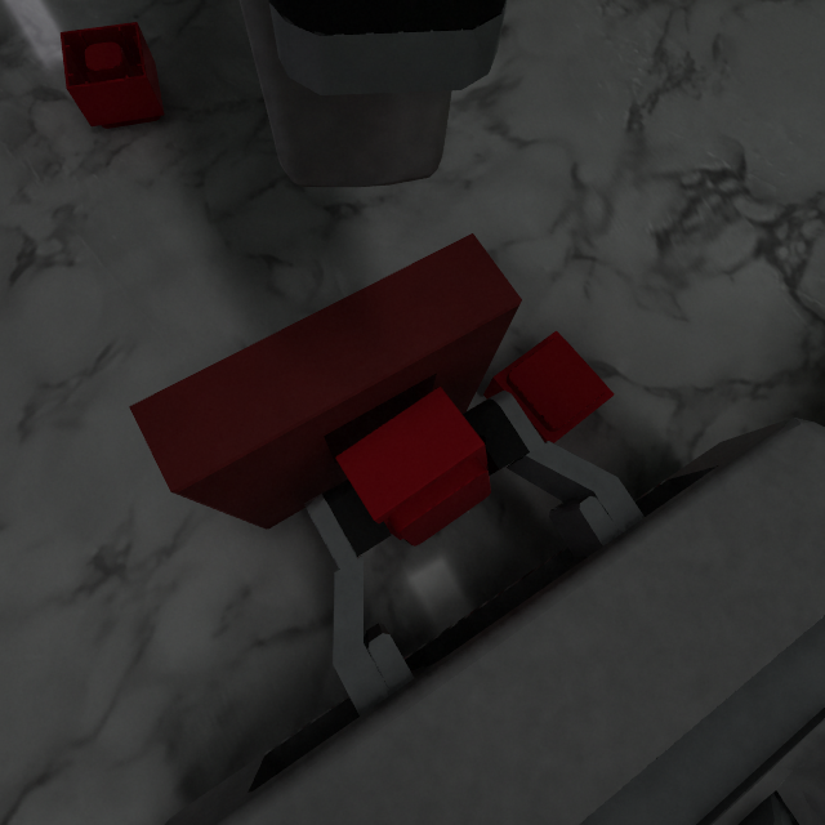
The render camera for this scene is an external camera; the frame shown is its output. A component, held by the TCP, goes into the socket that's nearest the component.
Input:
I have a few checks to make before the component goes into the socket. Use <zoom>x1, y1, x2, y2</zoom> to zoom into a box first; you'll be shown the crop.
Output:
<zoom>280, 340, 520, 580</zoom>
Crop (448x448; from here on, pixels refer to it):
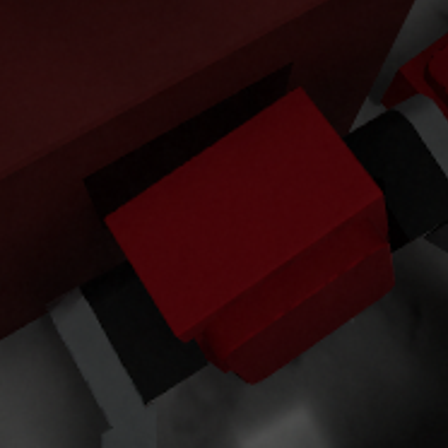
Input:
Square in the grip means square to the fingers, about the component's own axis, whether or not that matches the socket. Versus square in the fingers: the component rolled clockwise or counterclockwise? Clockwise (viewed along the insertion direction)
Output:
counterclockwise
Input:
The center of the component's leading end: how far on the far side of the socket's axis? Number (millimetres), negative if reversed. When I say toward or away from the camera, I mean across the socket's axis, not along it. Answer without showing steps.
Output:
1.3
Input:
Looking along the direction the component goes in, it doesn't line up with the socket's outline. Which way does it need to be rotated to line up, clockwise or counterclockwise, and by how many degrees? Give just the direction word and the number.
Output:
clockwise 8
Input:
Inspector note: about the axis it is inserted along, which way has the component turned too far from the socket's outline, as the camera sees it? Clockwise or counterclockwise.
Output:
counterclockwise
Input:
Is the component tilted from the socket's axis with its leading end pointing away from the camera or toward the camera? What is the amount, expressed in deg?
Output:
away, 11°
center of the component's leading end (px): (224, 188)
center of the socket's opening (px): (190, 152)
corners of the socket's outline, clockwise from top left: (81, 179), (293, 60), (275, 132), (104, 230)
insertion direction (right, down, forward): [-0.52, -0.82, 0.23]
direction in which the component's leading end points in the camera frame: [-0.54, -0.74, 0.40]
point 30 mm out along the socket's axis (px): (299, 328)
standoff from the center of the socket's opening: 7.0 mm
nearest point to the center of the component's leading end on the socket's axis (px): (215, 192)
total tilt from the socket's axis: 11°
